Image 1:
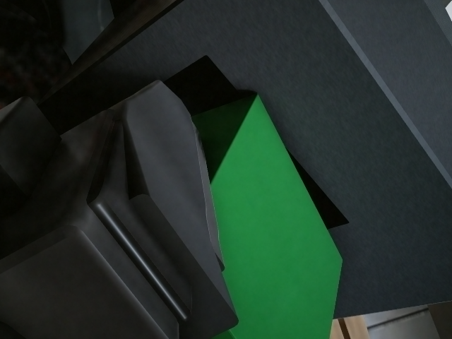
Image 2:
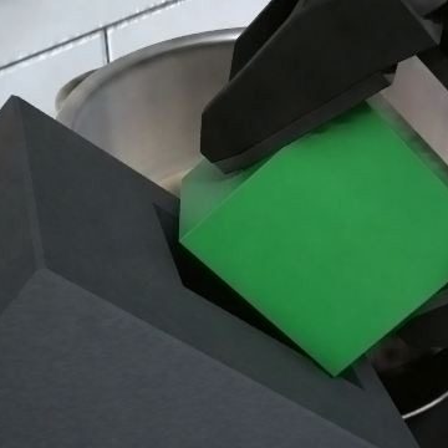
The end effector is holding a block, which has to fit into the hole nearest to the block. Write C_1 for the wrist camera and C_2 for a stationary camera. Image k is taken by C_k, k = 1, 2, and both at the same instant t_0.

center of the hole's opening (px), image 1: (221, 173)
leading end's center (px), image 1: (239, 198)
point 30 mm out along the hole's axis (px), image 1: (161, 306)
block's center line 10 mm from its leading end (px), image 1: (224, 234)
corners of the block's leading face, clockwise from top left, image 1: (133, 136), (257, 92), (343, 259), (226, 278)
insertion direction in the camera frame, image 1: [0.30, -0.68, 0.67]
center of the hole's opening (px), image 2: (258, 296)
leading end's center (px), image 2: (256, 276)
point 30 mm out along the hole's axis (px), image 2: (364, 171)
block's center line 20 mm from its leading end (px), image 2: (339, 203)
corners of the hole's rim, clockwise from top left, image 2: (152, 201), (316, 303), (365, 391), (183, 286)
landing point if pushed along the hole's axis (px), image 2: (242, 292)
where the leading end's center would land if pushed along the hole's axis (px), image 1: (245, 184)
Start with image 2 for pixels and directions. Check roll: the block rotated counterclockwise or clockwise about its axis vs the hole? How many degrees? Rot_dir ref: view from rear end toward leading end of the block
10° clockwise
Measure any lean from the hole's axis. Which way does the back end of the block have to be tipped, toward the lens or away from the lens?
Away from the lens
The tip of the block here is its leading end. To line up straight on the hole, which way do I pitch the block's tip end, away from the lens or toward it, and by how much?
Toward the lens, 2°
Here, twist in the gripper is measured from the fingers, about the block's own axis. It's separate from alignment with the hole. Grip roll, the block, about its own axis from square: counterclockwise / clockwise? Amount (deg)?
2° clockwise
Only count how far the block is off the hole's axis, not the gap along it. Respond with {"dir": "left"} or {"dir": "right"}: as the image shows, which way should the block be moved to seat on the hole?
{"dir": "right"}
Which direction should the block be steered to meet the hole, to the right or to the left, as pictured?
It should be steered to the right.
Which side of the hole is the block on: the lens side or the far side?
the lens side
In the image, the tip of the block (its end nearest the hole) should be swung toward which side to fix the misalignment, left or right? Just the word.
right
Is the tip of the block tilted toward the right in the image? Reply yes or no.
no
